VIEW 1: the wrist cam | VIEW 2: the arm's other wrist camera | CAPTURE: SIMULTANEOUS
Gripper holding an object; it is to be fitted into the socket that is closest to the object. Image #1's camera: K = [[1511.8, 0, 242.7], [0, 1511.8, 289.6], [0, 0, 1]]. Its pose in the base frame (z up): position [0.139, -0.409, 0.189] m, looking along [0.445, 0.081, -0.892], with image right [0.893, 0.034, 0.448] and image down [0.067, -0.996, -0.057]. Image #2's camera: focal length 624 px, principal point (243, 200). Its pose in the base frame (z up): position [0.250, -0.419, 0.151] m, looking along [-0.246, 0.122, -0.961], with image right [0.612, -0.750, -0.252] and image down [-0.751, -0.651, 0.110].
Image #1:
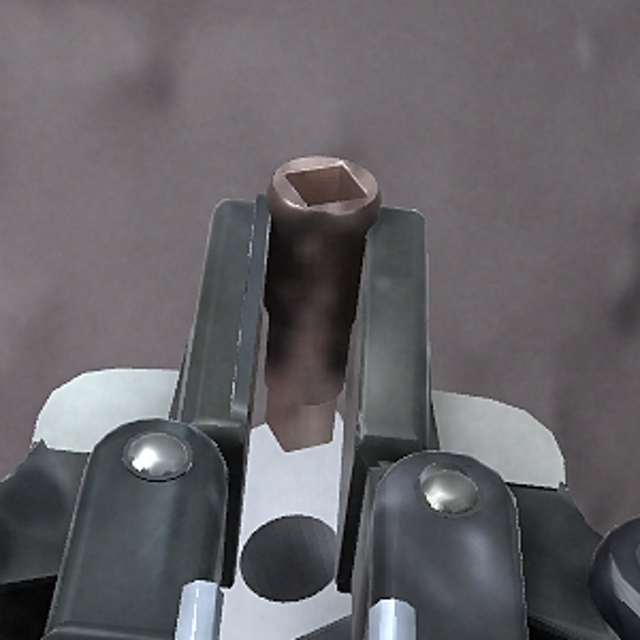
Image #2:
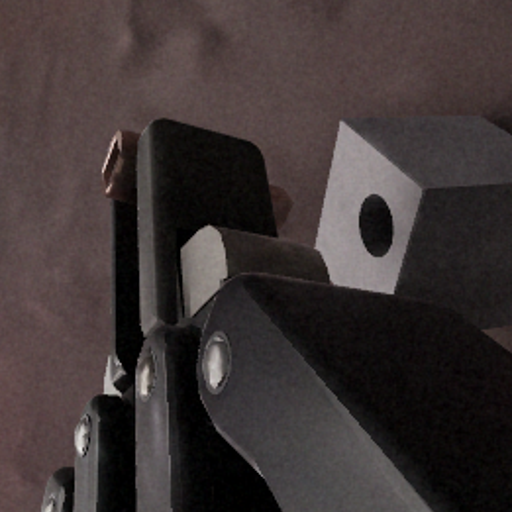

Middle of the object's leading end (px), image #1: (298, 432)
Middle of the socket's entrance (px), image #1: (290, 557)
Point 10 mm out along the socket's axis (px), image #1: (275, 510)
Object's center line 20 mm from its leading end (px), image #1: (313, 293)
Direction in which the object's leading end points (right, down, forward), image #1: [-0.06, 0.81, 0.58]
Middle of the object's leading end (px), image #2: (283, 209)
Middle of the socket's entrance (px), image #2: (375, 225)
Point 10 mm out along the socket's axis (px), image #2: (332, 229)
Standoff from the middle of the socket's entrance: 21.4 mm
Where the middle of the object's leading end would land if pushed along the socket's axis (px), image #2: (380, 202)
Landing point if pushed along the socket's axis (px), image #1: (328, 538)
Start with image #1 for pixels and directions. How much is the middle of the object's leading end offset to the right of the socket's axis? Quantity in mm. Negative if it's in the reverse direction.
5.2
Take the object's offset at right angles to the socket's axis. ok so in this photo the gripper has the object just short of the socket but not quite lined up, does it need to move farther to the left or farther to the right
farther to the left
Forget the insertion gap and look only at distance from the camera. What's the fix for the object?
Move it toward the camera.
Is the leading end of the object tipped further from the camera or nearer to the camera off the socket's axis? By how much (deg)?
7° nearer
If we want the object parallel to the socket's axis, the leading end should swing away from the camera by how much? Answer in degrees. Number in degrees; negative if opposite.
7
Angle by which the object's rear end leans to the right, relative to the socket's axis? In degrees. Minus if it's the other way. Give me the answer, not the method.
17
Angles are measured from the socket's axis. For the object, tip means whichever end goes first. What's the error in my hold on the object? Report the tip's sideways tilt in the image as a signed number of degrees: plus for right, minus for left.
-17°
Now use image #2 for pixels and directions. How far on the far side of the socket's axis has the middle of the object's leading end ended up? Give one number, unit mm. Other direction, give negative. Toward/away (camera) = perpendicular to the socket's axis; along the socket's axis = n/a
-2.6
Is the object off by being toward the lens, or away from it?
Toward the lens, 2.6 mm.
